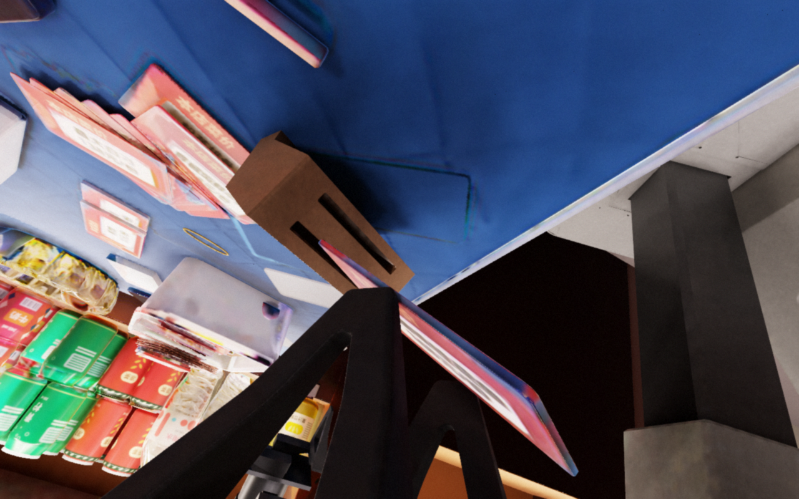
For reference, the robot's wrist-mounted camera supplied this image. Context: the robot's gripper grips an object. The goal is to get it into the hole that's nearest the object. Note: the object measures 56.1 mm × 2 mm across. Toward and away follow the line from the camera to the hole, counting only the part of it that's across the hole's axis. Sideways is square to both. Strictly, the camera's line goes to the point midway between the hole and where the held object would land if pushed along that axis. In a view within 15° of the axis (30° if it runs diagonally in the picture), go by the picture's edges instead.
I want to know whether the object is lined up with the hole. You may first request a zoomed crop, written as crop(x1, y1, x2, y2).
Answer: crop(140, 19, 620, 499)
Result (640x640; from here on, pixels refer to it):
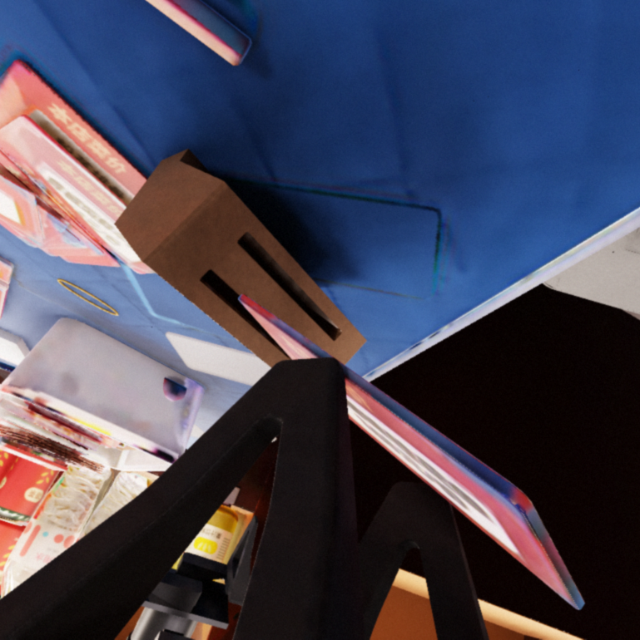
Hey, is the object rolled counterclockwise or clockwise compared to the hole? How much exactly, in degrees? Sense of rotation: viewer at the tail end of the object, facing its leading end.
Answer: clockwise, 5.0°
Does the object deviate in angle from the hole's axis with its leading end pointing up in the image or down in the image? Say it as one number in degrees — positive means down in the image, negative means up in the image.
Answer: 3.4
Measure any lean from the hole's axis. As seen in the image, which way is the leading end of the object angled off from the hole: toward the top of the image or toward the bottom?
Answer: bottom
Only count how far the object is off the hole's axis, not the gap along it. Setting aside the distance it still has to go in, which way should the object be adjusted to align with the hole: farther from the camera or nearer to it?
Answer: Farther
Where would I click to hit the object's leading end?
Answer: (291, 354)
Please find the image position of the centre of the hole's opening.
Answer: (263, 326)
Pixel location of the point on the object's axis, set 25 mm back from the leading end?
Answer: (339, 391)
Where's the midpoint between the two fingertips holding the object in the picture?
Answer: (374, 433)
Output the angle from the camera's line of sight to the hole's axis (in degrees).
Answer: 34.0°
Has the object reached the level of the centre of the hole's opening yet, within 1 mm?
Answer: no
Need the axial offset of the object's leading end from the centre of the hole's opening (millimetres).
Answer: 28.2 mm
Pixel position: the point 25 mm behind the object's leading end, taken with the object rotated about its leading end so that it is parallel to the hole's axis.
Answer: (334, 395)
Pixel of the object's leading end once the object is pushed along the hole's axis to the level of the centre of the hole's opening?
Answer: (255, 319)
